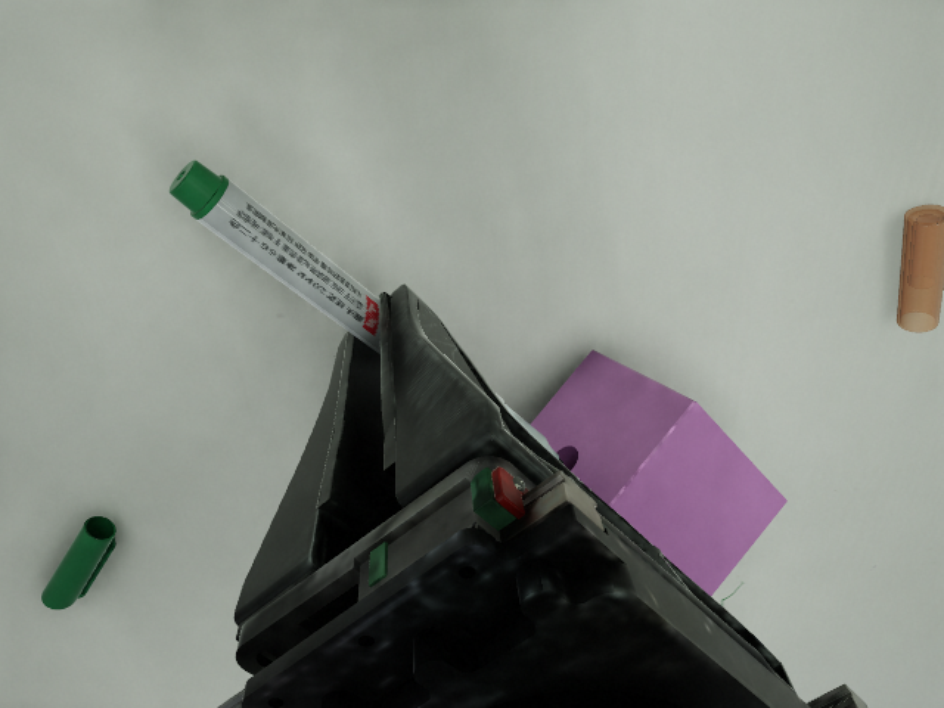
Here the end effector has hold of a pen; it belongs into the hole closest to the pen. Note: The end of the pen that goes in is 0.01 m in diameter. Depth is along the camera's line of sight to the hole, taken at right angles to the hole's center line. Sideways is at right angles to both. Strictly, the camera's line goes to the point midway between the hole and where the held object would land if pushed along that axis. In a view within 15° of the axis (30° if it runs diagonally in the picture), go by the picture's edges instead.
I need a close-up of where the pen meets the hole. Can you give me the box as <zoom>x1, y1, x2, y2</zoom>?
<zoom>480, 370, 630, 520</zoom>
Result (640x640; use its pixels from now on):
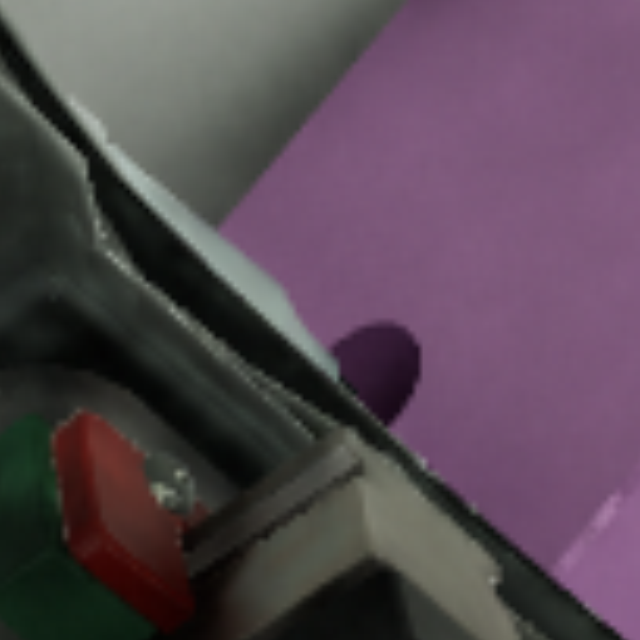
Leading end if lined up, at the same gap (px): (355, 383)
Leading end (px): (347, 407)
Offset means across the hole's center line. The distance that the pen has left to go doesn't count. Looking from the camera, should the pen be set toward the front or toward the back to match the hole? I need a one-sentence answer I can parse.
It should be set toward the back.
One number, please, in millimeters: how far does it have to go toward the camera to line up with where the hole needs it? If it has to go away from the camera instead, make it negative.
-1.0 mm
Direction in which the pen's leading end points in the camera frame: [0.64, 0.52, 0.56]
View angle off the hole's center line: 50 deg
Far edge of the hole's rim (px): (323, 355)
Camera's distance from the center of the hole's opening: 23.7 cm
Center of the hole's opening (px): (359, 386)
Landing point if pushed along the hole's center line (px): (351, 410)
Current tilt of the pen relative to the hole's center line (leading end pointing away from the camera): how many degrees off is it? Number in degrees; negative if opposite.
4
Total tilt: 5 deg
